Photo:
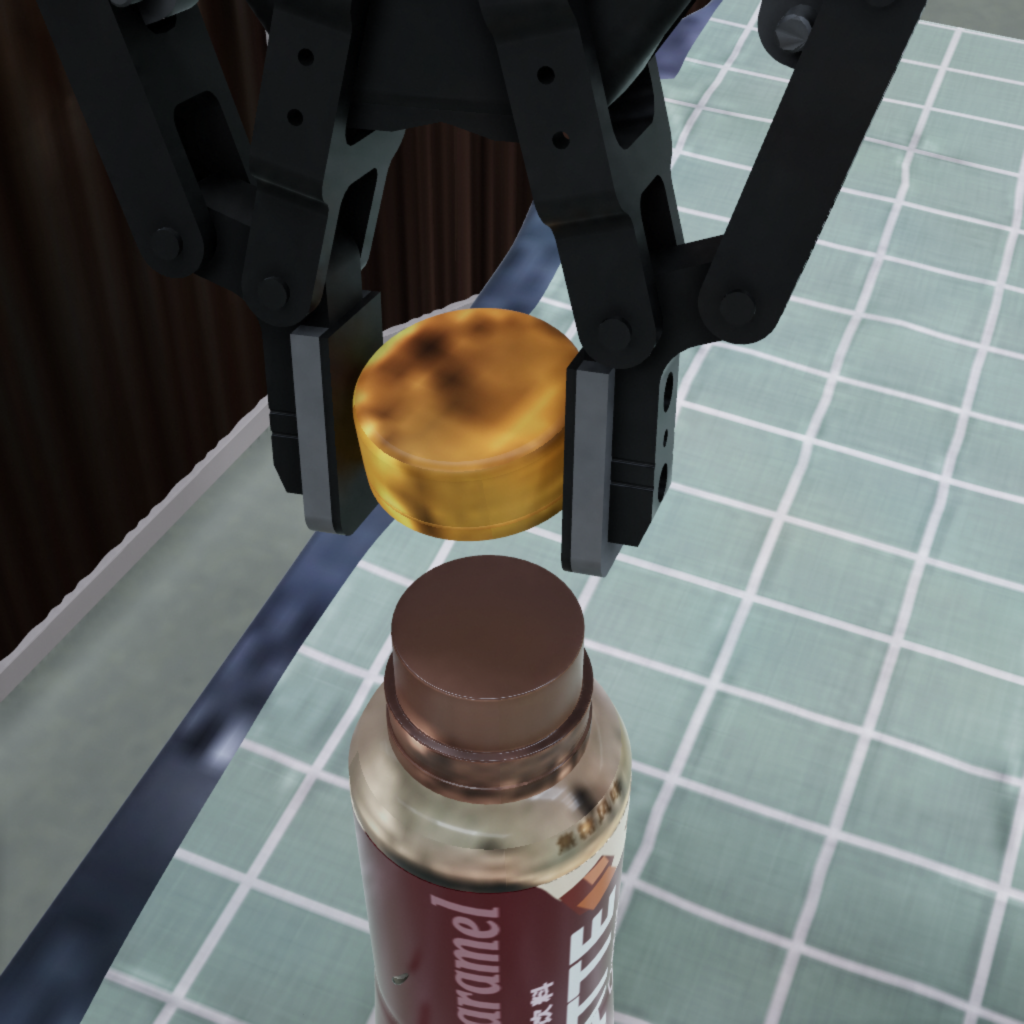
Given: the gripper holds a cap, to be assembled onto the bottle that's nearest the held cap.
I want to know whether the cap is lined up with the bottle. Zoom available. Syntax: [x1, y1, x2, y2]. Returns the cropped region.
[260, 210, 810, 760]
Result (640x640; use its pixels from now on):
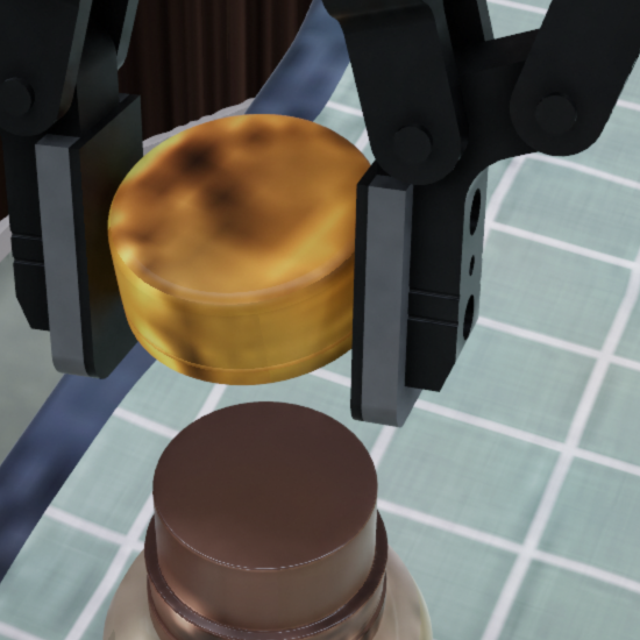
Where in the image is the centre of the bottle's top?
[265, 480]
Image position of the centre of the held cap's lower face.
[257, 282]
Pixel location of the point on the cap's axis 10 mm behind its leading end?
[248, 234]
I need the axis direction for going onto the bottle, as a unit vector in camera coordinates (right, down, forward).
[-0.01, 0.71, 0.70]
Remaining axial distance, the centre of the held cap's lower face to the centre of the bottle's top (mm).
29.5 mm
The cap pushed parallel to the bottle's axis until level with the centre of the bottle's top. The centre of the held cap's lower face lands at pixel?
[258, 420]
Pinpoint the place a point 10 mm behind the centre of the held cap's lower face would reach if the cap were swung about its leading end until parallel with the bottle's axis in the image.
[257, 230]
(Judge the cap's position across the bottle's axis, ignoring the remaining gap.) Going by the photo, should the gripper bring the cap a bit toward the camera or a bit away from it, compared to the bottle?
A bit toward the camera, 12.7 mm.
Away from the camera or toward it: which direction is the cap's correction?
Toward the camera.
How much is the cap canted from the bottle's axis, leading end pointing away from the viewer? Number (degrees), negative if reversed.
4
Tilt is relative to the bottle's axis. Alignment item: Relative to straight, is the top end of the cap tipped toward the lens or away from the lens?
The top end is tipped 4° toward the lens.
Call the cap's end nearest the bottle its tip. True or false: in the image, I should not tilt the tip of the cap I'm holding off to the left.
False
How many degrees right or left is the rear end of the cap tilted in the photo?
7° left.
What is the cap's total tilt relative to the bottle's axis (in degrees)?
8
